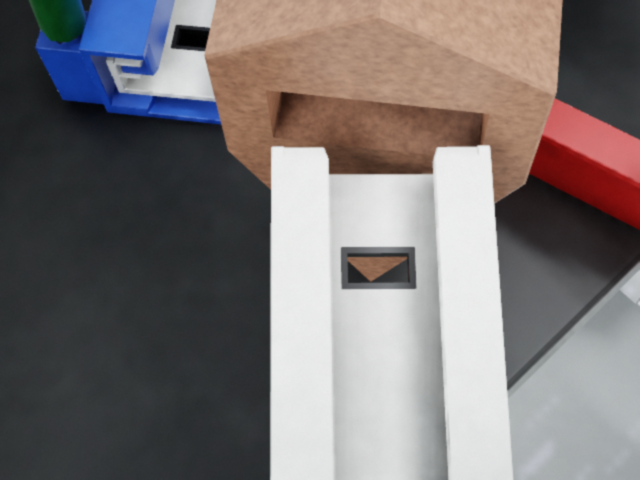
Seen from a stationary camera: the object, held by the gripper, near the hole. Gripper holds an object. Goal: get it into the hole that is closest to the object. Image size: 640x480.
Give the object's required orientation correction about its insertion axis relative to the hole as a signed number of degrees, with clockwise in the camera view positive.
-3°

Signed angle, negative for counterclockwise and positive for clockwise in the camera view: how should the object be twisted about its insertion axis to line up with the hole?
-3°

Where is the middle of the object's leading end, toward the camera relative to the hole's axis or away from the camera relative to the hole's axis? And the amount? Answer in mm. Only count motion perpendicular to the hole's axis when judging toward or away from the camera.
toward, 0.2 mm

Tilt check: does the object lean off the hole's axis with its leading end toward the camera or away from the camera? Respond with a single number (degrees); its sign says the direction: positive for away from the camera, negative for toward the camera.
-5

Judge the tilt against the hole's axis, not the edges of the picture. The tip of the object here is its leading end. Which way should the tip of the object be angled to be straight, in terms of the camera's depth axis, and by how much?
Away from the camera, 5°

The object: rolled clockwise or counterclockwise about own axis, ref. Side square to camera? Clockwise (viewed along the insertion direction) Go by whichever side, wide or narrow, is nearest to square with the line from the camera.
clockwise

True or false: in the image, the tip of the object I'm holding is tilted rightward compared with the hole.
False

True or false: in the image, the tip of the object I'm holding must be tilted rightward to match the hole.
True

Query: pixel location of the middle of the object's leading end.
(377, 162)

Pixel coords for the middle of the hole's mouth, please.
(375, 126)

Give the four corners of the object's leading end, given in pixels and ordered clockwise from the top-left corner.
(270, 145), (490, 144), (475, 177), (273, 178)

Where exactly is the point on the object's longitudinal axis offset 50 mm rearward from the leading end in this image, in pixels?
(384, 380)

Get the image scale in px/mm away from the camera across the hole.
2.1

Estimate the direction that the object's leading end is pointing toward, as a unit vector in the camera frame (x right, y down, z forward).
[-0.01, -0.95, 0.30]

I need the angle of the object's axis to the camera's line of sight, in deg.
68°

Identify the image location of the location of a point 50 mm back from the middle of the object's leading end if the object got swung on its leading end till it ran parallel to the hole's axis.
(348, 373)

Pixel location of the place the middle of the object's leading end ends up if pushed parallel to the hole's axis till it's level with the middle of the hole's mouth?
(382, 126)
